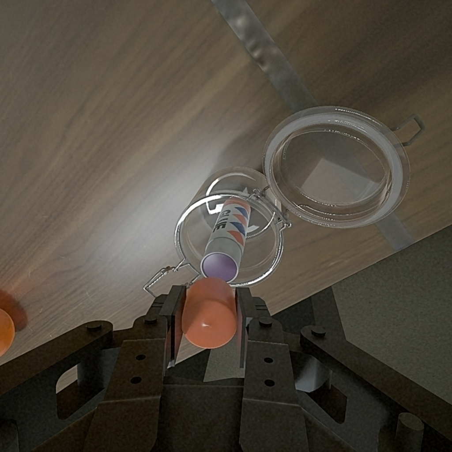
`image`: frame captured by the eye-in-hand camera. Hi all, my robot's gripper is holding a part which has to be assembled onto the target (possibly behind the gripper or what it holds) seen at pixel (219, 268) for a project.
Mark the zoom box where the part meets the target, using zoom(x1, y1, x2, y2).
zoom(180, 240, 310, 370)
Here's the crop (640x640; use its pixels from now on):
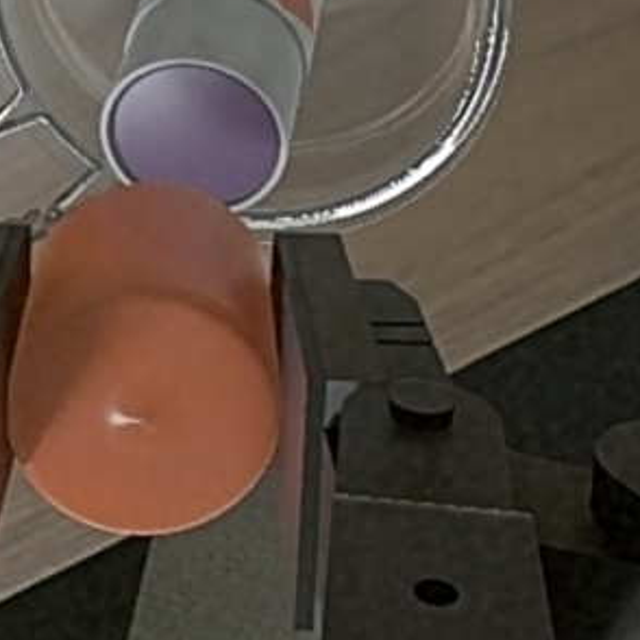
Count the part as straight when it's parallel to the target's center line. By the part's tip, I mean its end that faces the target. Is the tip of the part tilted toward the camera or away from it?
away
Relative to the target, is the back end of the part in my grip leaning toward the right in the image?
Yes
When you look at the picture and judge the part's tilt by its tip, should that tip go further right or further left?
The tip should go further right.
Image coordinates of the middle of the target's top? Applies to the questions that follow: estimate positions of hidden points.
[192, 139]
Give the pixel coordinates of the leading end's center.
[151, 294]
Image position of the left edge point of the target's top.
[100, 112]
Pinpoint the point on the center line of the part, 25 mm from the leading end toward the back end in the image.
[143, 419]
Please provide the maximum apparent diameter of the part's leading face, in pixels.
242 px
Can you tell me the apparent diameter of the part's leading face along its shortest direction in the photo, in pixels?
220 px
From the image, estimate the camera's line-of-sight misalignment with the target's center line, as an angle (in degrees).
36 degrees
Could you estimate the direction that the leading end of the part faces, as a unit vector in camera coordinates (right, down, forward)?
[-0.02, -0.23, 0.97]
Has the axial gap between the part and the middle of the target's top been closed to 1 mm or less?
no
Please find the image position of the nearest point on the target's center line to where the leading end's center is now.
[147, 294]
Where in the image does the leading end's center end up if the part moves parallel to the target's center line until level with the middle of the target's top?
[196, 139]
